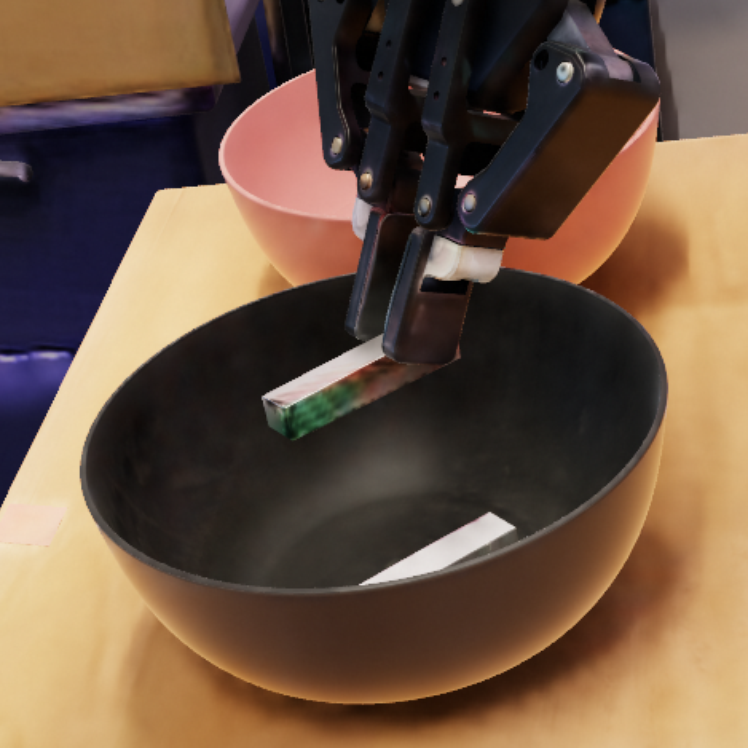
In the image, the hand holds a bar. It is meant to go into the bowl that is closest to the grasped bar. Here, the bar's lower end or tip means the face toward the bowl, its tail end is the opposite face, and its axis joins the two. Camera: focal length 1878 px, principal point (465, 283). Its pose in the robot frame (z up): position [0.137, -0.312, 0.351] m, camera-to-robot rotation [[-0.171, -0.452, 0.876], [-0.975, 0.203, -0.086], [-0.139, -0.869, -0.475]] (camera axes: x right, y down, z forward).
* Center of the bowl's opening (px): (372, 406)
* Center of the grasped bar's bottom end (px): (366, 392)
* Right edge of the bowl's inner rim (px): (653, 350)
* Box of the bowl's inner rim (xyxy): [87, 266, 660, 589]
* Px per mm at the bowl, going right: 3.5
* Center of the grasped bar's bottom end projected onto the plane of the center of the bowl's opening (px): (372, 420)
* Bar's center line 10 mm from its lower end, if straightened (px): (360, 362)
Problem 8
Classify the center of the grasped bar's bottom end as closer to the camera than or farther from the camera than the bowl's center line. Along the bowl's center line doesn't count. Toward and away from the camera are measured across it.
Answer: Closer
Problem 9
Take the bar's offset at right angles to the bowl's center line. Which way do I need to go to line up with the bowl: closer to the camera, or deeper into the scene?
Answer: Deeper into the scene.
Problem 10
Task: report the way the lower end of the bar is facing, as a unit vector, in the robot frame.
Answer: [-0.04, 0.00, -1.00]
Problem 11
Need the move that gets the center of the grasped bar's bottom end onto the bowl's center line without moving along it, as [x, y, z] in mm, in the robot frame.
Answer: [7.1, -1.0, 0.0]
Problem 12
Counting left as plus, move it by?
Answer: -0.8 mm
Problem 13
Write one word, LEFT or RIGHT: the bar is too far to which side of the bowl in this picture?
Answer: LEFT
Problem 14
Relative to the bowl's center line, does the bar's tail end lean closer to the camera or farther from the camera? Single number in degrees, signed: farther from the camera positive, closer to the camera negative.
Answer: +2
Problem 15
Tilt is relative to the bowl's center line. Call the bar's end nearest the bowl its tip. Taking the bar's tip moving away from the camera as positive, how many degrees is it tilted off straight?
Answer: -2°
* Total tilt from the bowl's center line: 2°
